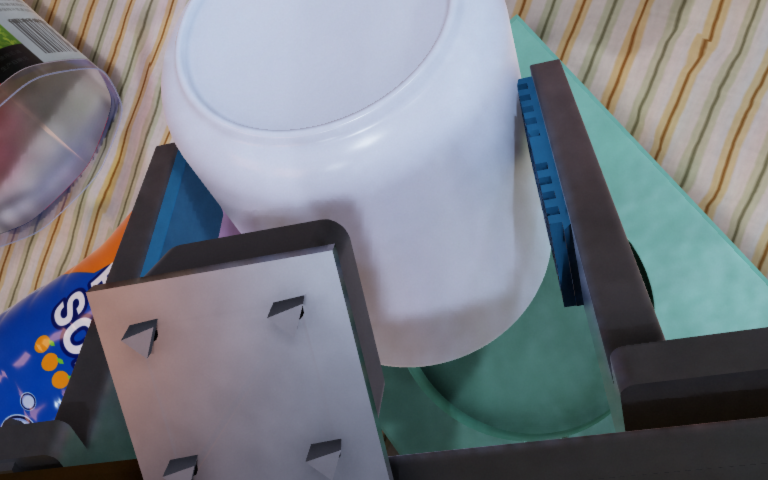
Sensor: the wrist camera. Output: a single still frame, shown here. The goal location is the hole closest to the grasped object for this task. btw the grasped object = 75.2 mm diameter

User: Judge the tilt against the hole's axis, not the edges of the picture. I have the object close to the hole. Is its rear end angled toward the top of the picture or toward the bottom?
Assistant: Top

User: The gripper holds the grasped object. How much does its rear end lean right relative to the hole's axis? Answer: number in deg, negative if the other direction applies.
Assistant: 1.1

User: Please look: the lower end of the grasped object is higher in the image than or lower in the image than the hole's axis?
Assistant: Higher

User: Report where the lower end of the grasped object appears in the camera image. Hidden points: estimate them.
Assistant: (412, 239)

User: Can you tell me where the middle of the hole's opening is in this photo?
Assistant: (516, 309)

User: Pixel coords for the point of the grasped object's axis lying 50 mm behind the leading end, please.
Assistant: (369, 144)

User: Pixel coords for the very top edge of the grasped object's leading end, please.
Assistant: (421, 129)

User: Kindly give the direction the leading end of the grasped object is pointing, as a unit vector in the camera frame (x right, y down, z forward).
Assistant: [0.34, 0.52, 0.78]

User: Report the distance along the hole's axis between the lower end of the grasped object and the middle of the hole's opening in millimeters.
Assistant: Hard to tell when looking along the axis: roughly 13 to 42 mm. A look from the side would help.

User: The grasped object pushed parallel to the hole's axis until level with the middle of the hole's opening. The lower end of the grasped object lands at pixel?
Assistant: (438, 243)
